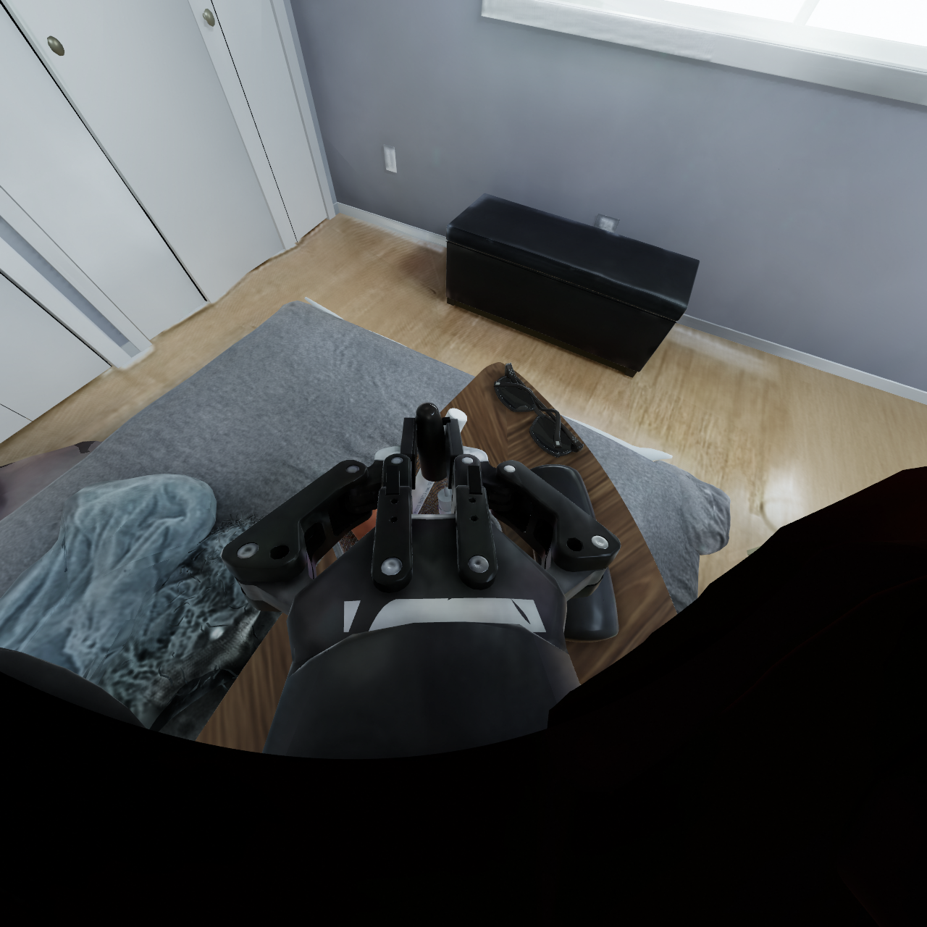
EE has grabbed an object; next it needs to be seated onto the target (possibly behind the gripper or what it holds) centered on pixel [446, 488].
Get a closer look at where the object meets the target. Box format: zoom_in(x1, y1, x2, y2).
zoom_in(380, 400, 480, 500)
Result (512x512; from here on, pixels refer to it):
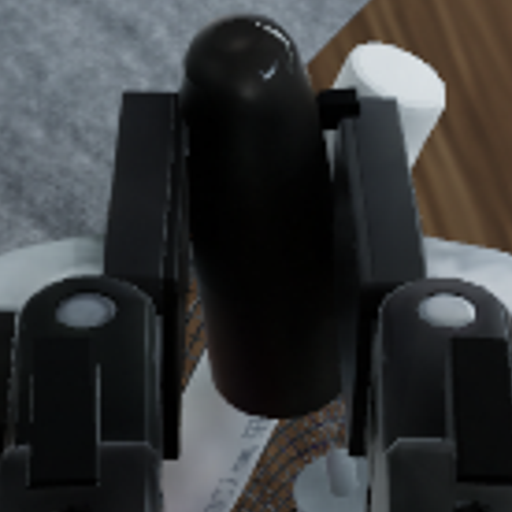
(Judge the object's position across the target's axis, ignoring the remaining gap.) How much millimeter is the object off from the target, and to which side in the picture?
6.1 mm to the left
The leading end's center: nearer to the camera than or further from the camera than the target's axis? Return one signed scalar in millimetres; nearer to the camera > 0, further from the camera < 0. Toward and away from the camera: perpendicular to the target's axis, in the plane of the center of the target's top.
-1.3
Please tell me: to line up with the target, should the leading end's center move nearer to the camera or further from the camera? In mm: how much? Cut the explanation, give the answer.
nearer, 1.3 mm
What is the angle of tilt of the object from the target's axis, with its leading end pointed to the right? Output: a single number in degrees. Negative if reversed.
1
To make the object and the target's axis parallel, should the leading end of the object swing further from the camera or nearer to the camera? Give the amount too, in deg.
further, 11°
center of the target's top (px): x=339, y=456
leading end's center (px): x=283, y=362
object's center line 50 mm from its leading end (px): x=241, y=55
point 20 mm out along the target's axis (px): x=334, y=390
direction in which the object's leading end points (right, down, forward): [0.02, 0.66, 0.75]
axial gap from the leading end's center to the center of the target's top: 26.3 mm
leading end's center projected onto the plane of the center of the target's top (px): x=295, y=452
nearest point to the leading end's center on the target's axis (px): x=332, y=367
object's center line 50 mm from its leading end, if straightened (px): x=252, y=124
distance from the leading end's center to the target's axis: 6.3 mm
